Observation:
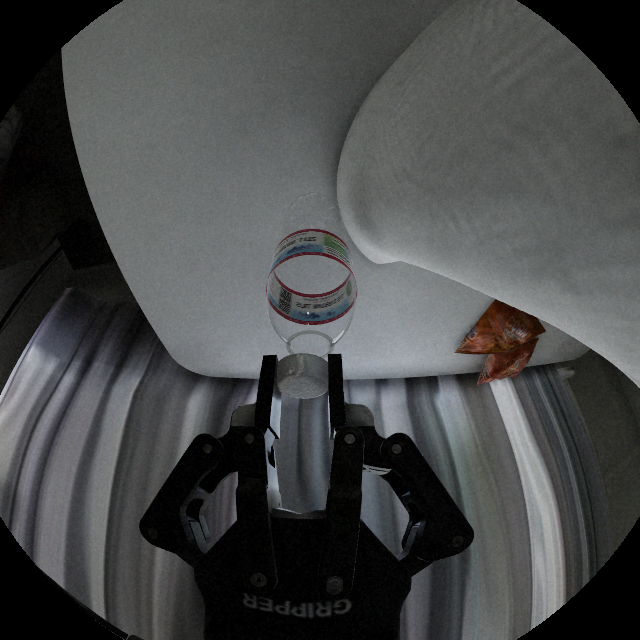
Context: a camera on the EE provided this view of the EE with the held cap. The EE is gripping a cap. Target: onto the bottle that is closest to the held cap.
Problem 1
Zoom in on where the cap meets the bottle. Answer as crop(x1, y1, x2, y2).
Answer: crop(250, 310, 360, 420)
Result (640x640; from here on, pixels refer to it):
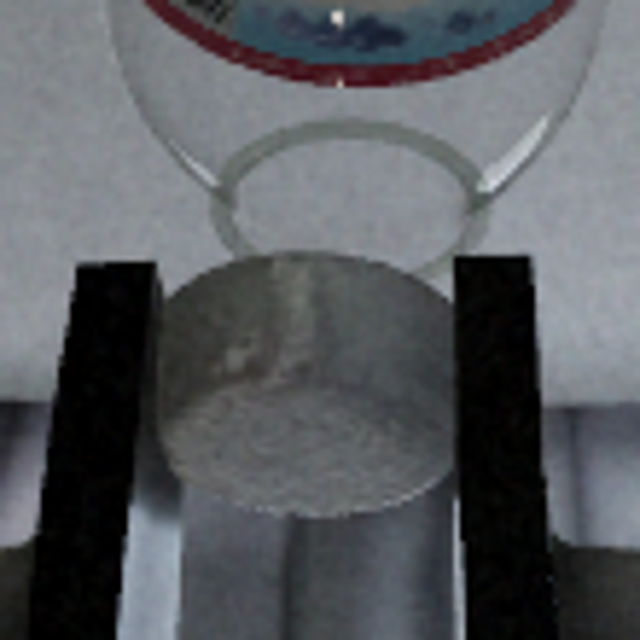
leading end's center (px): [310, 338]
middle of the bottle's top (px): [349, 303]
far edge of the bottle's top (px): [346, 365]
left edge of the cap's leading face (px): [154, 334]
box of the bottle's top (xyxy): [231, 232, 467, 365]
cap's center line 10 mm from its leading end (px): [308, 435]
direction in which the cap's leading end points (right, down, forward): [-0.02, -0.73, 0.68]
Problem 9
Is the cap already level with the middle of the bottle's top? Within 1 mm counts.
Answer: no
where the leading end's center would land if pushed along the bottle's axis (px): [312, 285]
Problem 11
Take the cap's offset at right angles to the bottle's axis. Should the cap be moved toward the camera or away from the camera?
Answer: away from the camera
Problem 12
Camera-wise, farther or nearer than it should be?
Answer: Nearer
